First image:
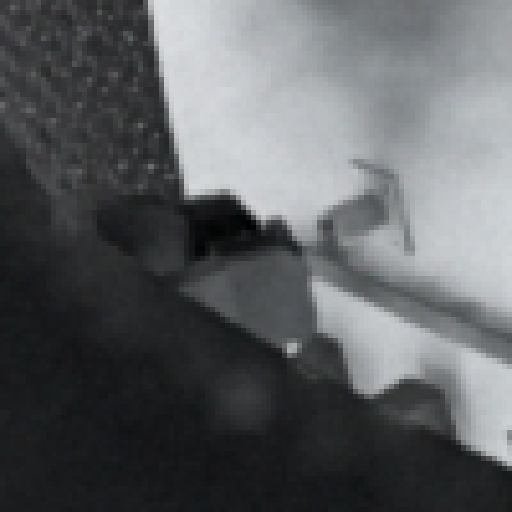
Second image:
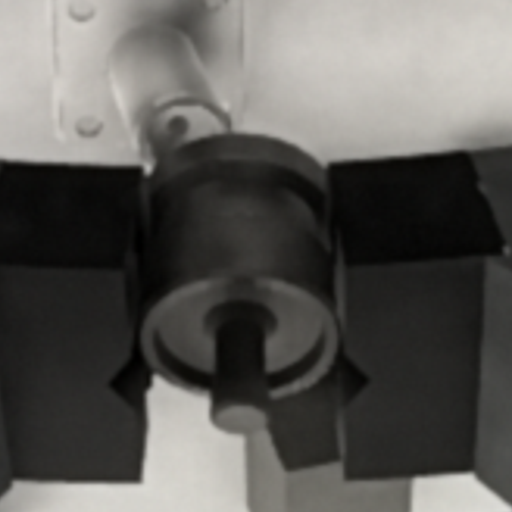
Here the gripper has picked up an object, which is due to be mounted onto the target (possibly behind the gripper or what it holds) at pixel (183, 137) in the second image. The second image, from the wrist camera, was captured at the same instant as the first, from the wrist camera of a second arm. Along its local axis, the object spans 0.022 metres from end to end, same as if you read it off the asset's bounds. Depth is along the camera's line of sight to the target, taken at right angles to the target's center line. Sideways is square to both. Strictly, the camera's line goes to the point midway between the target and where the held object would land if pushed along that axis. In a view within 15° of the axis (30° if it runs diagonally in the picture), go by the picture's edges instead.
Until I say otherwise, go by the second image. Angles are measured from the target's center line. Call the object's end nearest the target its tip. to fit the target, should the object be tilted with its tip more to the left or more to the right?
left
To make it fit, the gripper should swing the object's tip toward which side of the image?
Left
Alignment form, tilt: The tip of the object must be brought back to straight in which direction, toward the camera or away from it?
The tip must be brought back 3.1° away from the camera.
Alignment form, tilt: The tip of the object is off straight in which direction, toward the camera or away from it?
The tip is off straight by 3.1° toward the camera.
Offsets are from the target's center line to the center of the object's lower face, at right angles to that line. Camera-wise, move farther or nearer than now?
Nearer
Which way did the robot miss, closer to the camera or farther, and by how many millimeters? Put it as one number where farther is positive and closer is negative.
+0.8 mm
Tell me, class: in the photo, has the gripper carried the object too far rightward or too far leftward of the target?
It has carried it too far rightward.
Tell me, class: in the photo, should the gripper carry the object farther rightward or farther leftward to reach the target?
It should carry it farther leftward.
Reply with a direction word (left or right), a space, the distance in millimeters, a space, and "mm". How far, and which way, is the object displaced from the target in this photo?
right 1.7 mm
